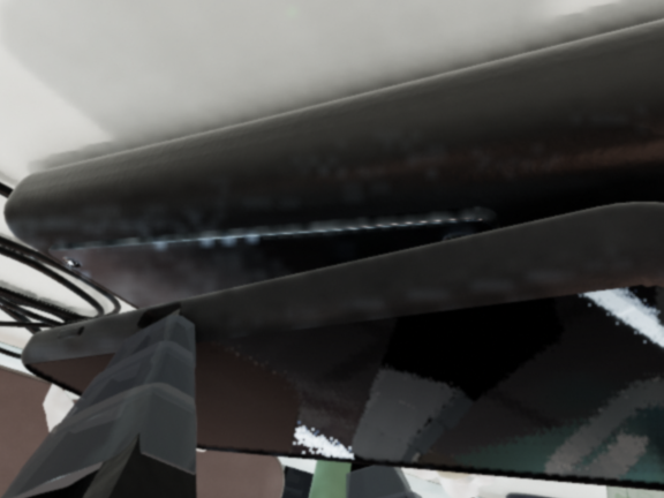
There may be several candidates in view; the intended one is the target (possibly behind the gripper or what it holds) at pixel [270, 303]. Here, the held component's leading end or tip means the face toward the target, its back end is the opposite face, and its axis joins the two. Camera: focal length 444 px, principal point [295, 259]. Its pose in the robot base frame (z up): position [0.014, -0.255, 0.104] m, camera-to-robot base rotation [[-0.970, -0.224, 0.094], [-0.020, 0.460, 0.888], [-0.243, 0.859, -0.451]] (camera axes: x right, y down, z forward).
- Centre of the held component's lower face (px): [302, 372]
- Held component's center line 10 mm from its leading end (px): [293, 410]
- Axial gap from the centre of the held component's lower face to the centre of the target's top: 15 mm
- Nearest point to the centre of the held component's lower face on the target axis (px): [254, 356]
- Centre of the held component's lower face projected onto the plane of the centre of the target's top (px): [315, 319]

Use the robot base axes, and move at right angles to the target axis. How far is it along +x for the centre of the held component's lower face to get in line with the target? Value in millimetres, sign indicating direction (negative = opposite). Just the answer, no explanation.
13

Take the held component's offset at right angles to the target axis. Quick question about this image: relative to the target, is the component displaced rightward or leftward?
It's displaced rightward.

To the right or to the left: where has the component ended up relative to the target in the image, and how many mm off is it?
To the right, 13 mm

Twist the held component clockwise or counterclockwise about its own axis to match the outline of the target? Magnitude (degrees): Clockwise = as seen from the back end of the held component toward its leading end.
Clockwise, 9.7 degrees

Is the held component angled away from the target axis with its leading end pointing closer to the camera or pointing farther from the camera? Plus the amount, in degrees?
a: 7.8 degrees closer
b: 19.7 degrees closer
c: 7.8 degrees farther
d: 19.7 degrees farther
c

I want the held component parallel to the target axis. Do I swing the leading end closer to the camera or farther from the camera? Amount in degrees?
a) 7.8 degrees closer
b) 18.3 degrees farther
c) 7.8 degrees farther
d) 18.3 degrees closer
a

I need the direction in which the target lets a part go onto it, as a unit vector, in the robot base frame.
[0.00, 0.00, -1.00]

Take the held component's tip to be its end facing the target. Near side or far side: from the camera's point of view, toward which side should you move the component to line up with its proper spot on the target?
Near side

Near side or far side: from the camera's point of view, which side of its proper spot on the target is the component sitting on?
Far side

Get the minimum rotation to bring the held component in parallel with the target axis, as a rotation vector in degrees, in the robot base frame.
[-8, 0, 0]
